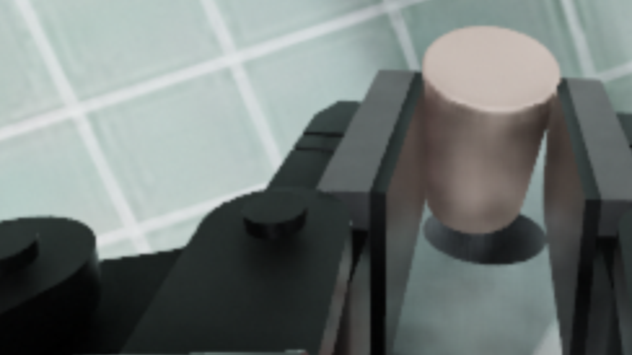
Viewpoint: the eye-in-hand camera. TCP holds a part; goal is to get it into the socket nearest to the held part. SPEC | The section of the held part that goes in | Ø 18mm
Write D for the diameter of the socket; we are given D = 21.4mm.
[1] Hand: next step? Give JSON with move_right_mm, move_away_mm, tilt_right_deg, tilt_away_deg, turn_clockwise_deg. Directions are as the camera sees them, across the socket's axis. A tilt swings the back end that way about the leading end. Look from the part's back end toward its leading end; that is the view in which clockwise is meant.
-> {"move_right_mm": 2.6, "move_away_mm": 7.0, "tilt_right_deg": -1, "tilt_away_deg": 24, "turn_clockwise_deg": 0}
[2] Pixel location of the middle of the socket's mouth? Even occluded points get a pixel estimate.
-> (485, 232)
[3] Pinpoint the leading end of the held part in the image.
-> (474, 195)
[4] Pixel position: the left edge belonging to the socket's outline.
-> (423, 225)
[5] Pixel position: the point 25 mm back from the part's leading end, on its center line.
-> (491, 75)
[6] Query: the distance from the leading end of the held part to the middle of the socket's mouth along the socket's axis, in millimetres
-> 9.8 mm
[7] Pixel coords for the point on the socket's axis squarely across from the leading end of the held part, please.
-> (491, 179)
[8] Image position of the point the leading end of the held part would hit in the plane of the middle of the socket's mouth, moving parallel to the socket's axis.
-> (467, 250)
